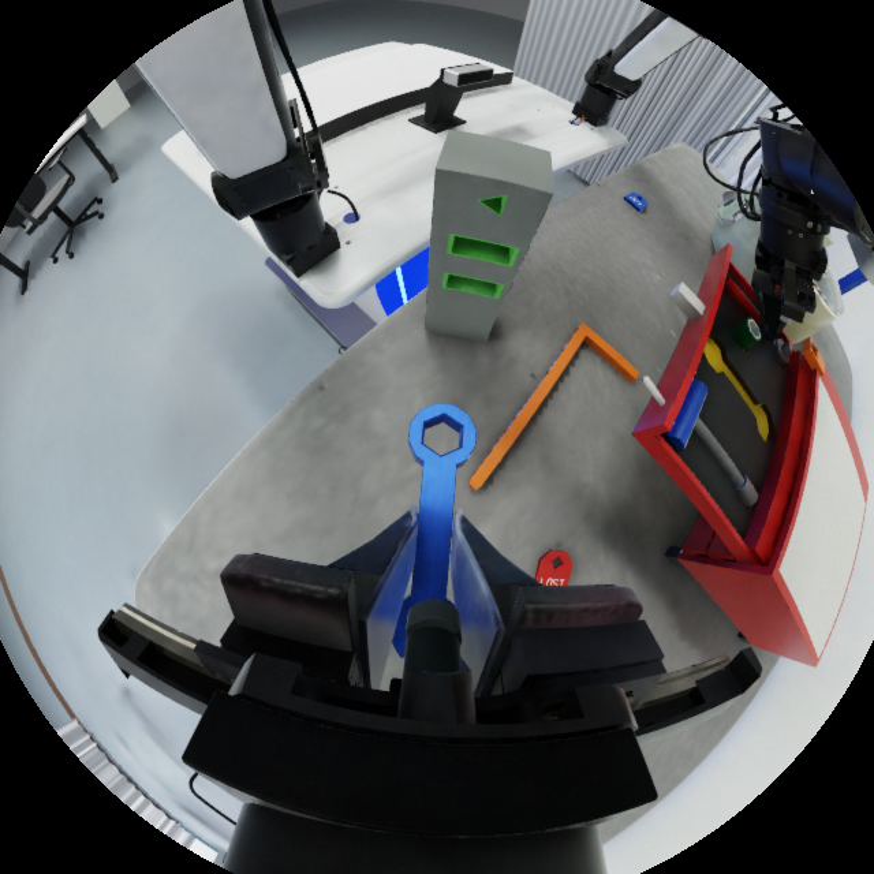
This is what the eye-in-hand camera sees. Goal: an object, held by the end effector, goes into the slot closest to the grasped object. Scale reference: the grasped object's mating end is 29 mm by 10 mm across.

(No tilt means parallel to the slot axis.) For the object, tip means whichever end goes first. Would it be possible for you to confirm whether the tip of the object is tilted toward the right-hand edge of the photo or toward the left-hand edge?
It is tilted toward the left-hand edge.
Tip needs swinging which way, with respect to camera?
Toward the camera.
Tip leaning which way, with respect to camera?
Away from the camera.
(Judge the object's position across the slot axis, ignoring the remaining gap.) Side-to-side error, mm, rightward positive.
-6 mm
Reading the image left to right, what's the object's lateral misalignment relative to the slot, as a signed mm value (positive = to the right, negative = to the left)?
-6 mm
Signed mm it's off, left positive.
6 mm
